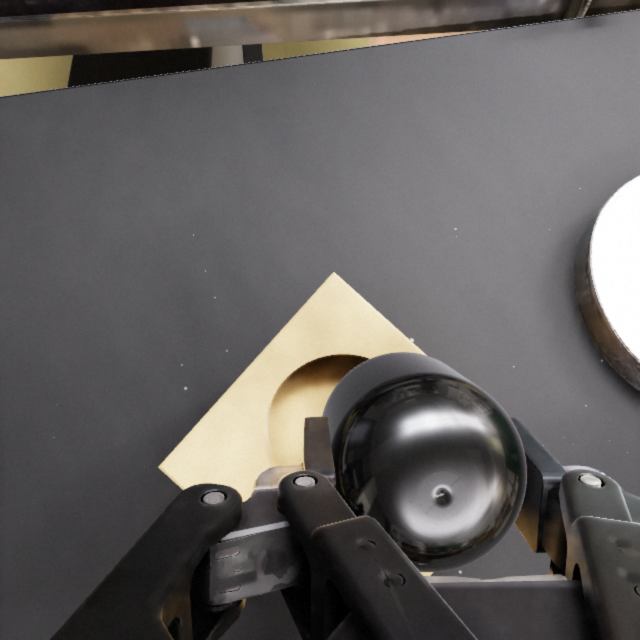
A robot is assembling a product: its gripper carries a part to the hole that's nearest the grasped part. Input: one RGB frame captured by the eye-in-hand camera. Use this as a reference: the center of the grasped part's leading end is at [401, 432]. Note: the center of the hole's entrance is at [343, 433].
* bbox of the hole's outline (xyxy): [264, 354, 422, 512]
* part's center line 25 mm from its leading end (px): [417, 457]
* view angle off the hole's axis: 12 degrees
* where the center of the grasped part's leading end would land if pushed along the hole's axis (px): [397, 426]
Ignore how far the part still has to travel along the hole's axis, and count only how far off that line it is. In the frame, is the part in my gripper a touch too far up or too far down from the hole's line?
up
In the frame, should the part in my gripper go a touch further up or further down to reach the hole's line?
down
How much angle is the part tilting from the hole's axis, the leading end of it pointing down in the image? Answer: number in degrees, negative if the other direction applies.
-4
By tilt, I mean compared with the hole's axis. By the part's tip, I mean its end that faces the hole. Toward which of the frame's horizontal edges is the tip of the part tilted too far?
Toward the top edge
